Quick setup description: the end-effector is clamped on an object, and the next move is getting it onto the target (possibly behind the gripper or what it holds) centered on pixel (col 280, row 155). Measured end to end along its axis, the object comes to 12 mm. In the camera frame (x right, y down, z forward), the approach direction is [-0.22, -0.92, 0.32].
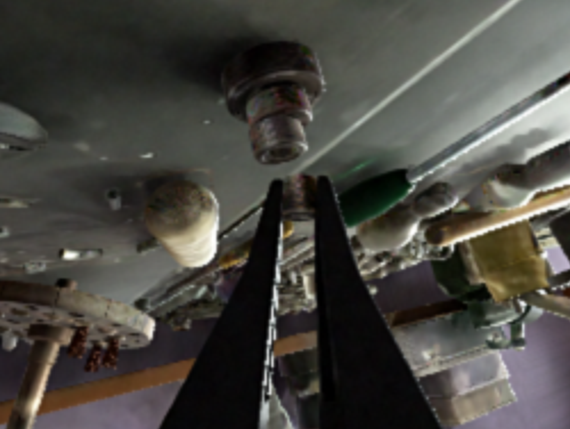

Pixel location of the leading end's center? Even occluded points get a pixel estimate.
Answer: (299,179)
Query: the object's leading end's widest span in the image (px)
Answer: 37 px
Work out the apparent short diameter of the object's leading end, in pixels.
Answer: 12 px
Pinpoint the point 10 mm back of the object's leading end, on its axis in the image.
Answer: (299,210)
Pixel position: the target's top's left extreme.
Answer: (254,161)
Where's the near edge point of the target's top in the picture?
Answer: (277,144)
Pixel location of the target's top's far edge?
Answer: (283,164)
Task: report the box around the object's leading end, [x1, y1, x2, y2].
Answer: [281, 173, 318, 184]
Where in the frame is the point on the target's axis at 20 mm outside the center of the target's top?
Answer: (296,220)
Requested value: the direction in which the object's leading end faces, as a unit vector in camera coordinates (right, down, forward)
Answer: [0.02, -0.95, 0.30]
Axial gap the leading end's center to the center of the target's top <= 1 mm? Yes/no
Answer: no
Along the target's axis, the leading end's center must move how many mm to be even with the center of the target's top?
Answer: 5.5 mm
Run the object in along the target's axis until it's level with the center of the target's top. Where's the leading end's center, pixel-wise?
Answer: (296,163)
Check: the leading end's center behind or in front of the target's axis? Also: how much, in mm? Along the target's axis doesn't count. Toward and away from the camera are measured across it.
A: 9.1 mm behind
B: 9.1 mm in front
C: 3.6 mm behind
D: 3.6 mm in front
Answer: A
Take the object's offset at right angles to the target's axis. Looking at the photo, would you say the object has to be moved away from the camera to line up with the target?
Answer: No
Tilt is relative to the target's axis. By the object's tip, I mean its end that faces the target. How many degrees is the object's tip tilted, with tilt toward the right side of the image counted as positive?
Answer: 14°
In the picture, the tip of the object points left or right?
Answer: right
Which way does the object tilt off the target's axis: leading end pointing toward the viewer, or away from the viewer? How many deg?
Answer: 0°
